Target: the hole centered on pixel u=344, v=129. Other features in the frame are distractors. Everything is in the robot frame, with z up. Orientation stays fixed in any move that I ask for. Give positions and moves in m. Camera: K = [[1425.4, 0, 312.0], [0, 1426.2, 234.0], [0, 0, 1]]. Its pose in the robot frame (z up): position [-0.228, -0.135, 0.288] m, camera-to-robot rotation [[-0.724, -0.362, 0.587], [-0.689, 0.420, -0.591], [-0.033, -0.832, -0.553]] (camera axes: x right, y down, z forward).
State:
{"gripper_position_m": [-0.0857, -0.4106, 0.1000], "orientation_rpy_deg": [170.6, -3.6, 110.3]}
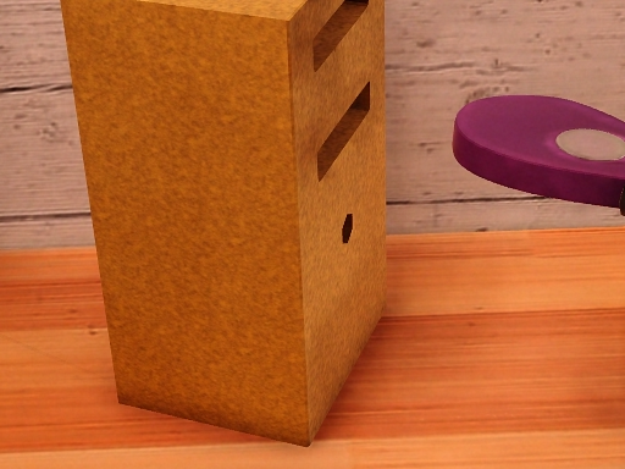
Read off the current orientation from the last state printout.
[170.6, -3.6, 110.3]
